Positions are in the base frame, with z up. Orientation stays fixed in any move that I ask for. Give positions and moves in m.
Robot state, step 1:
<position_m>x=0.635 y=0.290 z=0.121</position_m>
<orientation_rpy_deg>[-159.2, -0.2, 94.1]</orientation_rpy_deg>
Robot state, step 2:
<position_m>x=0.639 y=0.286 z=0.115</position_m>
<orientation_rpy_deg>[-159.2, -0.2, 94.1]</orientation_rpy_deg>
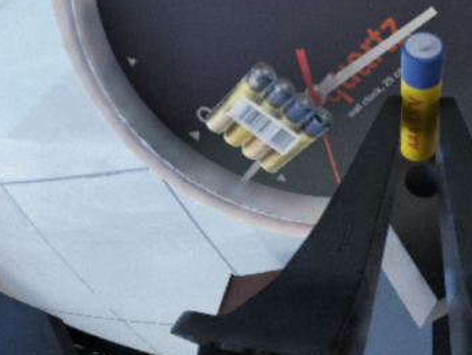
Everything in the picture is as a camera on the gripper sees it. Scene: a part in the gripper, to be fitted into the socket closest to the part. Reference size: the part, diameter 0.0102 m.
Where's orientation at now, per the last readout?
[-159.2, -0.2, 94.1]

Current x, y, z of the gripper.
x=0.639 y=0.286 z=0.115

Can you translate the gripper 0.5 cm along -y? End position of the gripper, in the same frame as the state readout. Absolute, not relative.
x=0.639 y=0.281 z=0.115
